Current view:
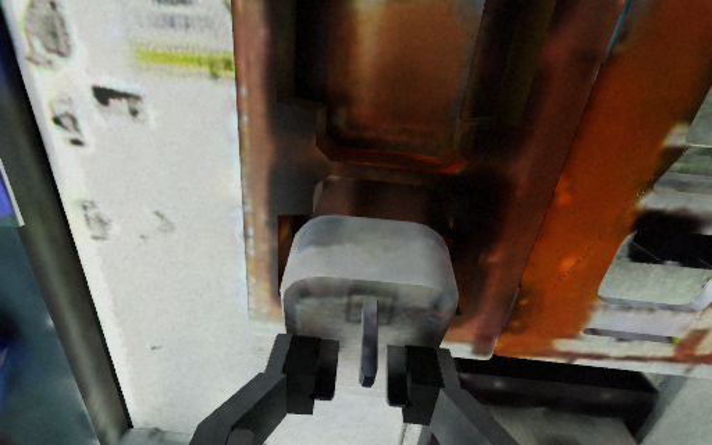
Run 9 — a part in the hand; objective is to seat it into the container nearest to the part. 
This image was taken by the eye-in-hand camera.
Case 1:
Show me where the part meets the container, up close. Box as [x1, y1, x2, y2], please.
[200, 15, 630, 445]
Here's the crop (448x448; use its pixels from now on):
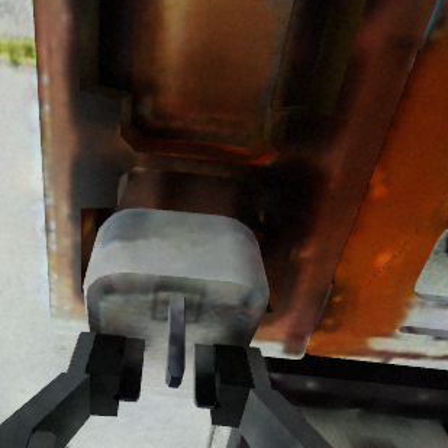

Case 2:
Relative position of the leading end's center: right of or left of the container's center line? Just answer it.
left

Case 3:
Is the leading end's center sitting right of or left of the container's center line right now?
left

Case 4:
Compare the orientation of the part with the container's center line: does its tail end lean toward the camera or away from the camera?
away

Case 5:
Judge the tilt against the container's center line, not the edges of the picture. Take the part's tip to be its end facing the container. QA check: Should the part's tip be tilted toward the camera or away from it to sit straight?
The tip should be tilted 15° away from the camera.

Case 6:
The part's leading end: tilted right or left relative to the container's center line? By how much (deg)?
0 degrees

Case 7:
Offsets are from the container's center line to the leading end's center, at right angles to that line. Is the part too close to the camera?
Yes.

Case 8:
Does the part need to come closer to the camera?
No.

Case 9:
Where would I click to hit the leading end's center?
[170, 281]

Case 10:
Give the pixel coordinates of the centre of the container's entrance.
[181, 263]

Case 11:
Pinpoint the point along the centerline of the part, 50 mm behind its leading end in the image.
[165, 415]

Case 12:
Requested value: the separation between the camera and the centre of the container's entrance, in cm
15.5 cm

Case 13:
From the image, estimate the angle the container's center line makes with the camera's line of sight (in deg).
33 degrees

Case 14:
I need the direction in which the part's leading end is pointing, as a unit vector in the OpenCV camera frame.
[0.05, -0.64, 0.76]

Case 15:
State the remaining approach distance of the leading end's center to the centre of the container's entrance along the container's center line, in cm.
1.54 cm

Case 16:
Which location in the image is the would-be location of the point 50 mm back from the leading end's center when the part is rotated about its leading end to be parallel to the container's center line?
[165, 389]

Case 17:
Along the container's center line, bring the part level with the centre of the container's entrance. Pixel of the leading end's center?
[171, 260]
